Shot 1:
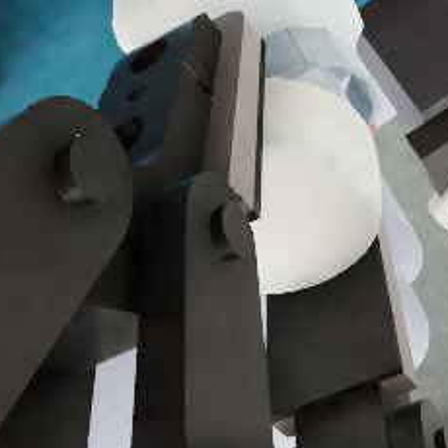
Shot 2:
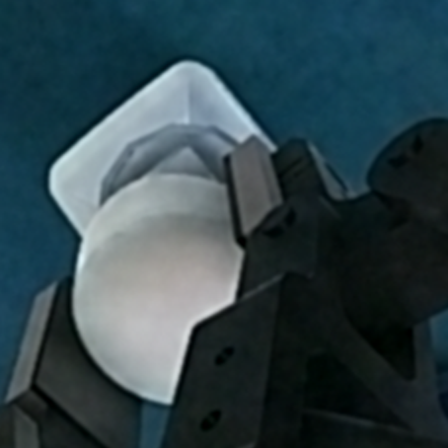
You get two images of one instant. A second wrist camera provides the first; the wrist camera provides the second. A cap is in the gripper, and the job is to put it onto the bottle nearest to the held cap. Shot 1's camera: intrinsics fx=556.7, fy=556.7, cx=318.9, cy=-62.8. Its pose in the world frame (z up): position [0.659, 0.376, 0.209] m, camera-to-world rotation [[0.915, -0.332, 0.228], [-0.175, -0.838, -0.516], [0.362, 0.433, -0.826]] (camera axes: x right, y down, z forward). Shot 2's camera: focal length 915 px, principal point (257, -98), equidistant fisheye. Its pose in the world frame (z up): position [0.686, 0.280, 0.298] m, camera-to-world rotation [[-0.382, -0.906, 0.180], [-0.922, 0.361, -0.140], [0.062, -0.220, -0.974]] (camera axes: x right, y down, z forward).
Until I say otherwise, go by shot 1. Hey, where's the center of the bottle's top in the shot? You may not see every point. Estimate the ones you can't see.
(304, 126)
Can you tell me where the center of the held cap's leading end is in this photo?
(269, 153)
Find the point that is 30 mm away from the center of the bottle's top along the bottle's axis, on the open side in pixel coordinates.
(372, 269)
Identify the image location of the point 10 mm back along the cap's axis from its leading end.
(267, 201)
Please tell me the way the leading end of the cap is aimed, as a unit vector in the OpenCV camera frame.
[-0.04, -0.43, 0.90]
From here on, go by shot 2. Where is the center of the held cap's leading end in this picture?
(181, 269)
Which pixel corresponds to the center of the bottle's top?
(187, 214)
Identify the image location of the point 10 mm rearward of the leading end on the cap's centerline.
(182, 299)
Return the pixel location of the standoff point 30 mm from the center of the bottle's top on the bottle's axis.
(184, 238)
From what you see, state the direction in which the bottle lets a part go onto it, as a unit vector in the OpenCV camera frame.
[-0.06, 0.22, 0.97]
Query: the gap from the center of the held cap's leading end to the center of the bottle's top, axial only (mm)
6 mm
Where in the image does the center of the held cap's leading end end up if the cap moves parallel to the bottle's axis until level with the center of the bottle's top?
(182, 263)
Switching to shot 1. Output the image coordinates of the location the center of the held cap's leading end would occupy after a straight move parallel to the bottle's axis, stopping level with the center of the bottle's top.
(260, 129)
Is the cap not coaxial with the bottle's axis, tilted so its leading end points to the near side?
No
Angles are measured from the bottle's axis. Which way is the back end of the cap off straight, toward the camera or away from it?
Toward the camera, by 7°.
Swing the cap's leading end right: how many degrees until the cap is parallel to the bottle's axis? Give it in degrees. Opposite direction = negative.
-18
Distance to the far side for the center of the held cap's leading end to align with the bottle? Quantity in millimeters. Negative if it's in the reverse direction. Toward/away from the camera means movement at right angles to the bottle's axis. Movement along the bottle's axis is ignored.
5
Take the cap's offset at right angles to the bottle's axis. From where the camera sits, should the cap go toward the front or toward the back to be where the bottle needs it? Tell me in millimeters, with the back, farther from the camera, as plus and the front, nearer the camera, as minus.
+5 mm
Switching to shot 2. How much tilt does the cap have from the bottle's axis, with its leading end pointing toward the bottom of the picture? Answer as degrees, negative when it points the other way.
-19
